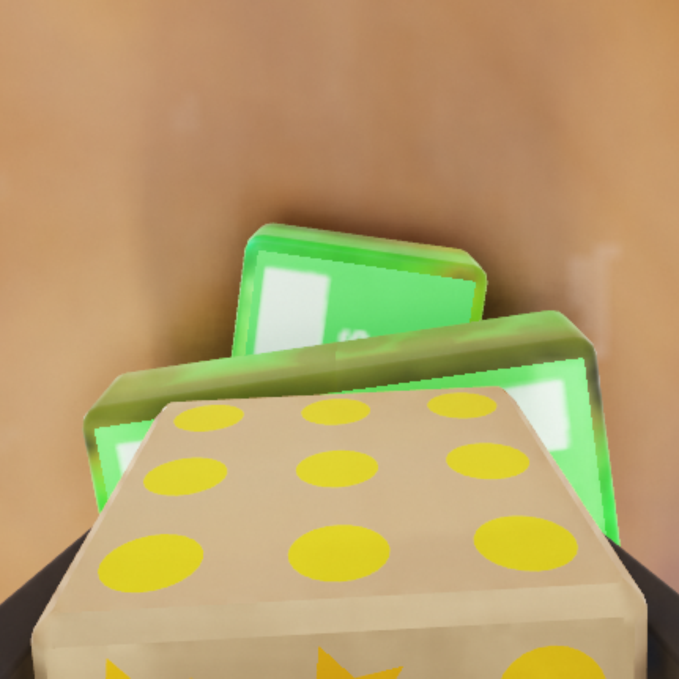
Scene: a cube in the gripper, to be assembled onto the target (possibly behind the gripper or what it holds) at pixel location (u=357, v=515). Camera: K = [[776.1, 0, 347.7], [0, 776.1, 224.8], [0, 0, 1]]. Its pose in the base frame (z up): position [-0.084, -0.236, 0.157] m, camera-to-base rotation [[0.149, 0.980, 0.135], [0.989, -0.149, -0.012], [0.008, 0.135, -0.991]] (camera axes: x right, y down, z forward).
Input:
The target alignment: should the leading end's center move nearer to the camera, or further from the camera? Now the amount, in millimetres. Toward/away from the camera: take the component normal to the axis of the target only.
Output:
3.6 mm nearer
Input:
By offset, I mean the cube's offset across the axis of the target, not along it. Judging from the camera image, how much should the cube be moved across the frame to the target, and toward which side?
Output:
2.4 mm toward the right
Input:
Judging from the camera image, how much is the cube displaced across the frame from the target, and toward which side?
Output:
2.4 mm toward the left
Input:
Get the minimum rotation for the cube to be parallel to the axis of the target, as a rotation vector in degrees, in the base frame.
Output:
[1, 0, 0]
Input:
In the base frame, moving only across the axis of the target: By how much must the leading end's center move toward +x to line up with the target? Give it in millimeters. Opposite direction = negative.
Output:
-3.2
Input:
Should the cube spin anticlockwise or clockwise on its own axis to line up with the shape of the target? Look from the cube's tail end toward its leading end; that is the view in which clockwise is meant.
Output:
anticlockwise
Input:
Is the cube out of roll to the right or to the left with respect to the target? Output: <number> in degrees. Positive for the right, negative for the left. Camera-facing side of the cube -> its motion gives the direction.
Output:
+6
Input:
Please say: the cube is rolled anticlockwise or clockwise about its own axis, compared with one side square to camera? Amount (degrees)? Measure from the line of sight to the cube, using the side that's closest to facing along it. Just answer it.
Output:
1 degree anticlockwise
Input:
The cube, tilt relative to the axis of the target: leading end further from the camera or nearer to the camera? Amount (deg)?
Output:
0 degrees
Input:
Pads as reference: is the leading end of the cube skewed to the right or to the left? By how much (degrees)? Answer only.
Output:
0 degrees
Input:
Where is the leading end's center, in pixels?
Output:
(343, 553)
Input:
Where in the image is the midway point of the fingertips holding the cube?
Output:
(344, 543)
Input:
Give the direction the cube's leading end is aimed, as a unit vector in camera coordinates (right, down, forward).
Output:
[-0.02, -0.14, 0.99]
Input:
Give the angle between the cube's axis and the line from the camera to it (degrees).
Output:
31
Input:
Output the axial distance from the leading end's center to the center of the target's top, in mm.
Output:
4.9
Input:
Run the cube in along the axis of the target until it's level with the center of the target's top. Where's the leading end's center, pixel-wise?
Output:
(342, 536)
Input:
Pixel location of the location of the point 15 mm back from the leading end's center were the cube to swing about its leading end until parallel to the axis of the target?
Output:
(343, 613)
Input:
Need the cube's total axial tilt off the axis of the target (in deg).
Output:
1
